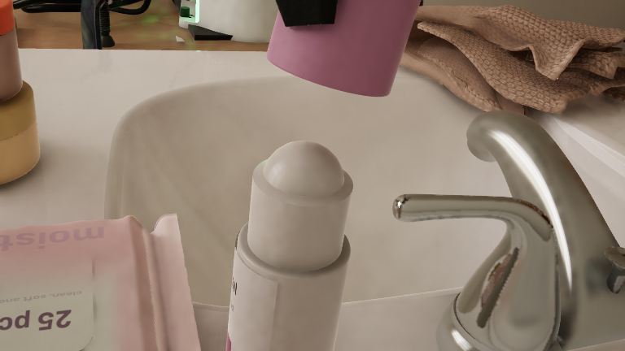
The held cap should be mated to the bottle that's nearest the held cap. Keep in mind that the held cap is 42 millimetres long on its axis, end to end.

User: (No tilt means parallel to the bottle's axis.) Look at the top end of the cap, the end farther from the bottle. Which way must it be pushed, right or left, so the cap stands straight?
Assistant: Left
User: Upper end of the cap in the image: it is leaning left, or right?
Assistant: right
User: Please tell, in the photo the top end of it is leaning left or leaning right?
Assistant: right
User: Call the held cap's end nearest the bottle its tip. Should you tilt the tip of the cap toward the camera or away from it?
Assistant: away
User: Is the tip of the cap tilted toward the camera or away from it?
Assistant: toward
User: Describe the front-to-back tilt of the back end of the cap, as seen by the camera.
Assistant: Leaning away from the camera
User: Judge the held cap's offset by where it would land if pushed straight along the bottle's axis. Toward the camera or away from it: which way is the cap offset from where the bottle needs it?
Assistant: Away
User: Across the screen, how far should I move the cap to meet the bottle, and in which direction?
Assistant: 2.9 mm to the left
